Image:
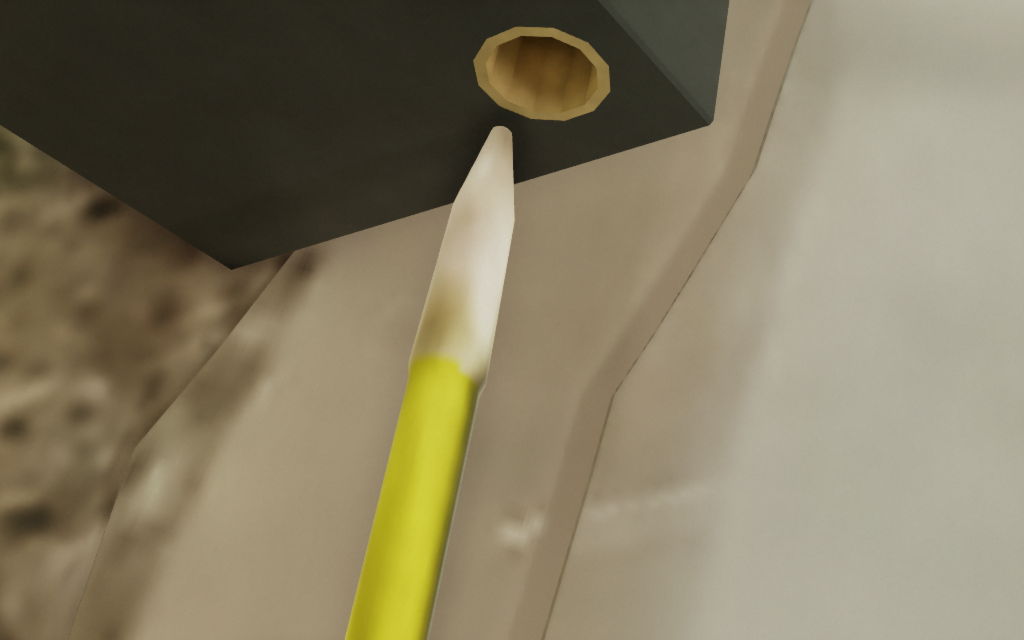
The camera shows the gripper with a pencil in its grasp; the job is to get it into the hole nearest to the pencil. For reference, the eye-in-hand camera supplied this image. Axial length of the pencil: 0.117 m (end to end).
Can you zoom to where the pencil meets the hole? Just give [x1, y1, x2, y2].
[180, 0, 770, 590]
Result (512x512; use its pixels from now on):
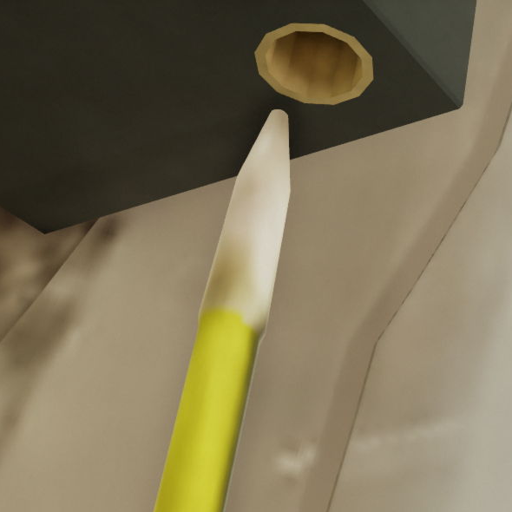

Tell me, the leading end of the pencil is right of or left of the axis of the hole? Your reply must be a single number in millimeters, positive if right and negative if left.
-2.2

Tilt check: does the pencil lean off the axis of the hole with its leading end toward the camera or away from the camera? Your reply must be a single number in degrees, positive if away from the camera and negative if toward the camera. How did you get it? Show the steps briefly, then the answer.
If it were straight, the pencil would be seen about 54° from end-on
It's seen about 55° from end-on
Its back end leans 55 - 54 = 1° away from the camera, so its leading end points toward the camera
Answer: -1

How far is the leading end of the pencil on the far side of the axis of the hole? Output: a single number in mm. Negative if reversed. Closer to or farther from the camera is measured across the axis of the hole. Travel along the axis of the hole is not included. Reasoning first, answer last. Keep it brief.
Leading end at (279, 114), hole at (313, 65)
Gap along the axis ≈ 0.8 mm
Pushed straight in, it lands at (280, 108)
Its miss has a component of 49.3 px away from the camera
Scale that way ≈ 6.3 px/mm
Offset = 49.3 / 6.3 = 7.8 mm
Answer: 7.8
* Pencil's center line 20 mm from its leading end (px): (239, 290)
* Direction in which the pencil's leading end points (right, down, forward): [0.18, -0.88, 0.44]
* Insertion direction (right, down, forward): [0.18, -0.88, 0.45]
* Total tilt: 0°
